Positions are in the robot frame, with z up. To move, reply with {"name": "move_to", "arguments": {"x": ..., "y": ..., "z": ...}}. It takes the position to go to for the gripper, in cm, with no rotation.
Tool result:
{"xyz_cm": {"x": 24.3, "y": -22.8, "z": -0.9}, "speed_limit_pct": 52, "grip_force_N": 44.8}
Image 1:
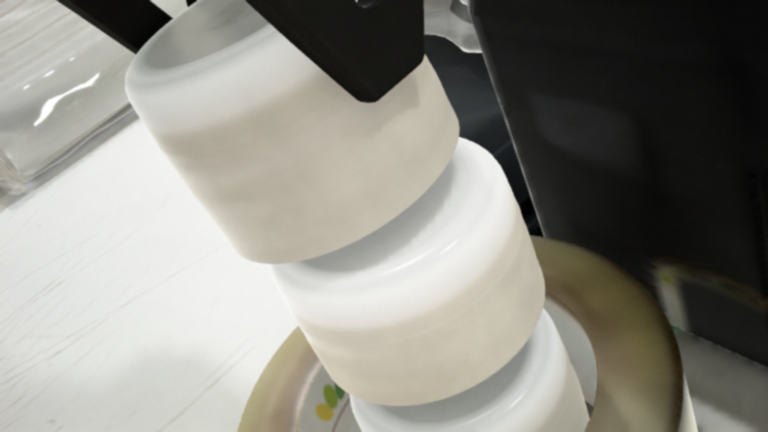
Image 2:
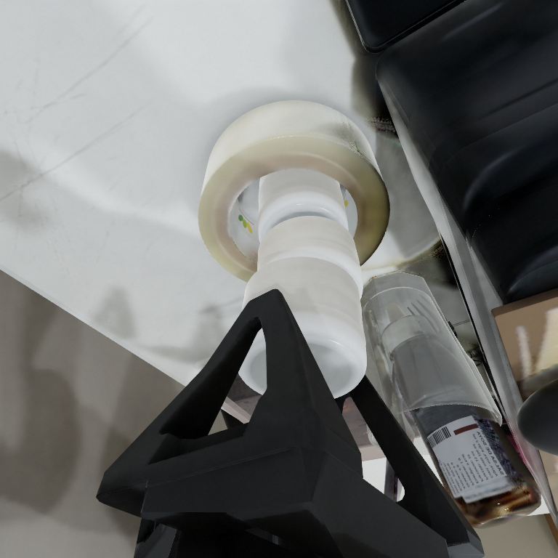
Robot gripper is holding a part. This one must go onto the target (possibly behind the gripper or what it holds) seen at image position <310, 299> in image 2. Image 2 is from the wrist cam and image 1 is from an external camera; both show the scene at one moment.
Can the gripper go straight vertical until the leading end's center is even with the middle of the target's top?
{"name": "move_to", "arguments": {"x": 24.3, "y": -22.8, "z": -1.5}}
